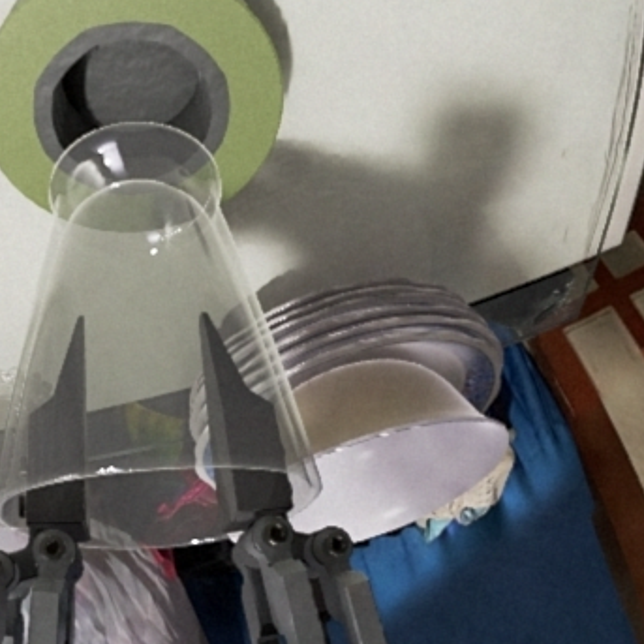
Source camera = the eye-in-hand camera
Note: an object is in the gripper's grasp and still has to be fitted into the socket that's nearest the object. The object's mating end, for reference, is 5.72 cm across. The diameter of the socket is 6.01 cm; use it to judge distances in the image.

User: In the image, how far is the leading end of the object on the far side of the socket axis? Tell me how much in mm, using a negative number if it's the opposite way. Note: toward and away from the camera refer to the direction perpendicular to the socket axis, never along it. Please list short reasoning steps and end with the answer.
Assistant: Leading end at (134, 187), socket at (131, 114)
Gap along the axis ≈ 30.9 mm
Pushed straight in, it lands at (132, 140)
Its miss has a component of 26.5 px away from the camera
Scale that way ≈ 2.31 px/mm
Offset = 26.5 / 2.31 = 11.5 mm
Answer: +11.5
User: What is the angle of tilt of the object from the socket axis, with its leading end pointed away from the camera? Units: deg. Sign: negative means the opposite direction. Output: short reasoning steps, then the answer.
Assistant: If it were straight, the object would be seen about 35° from end-on
It's seen about 42° from end-on
Its rear end leans 42 - 35 = 7° away from the camera, so its leading end points toward the camera
Answer: -7
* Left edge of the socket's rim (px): (50, 120)
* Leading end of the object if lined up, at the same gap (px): (134, 158)
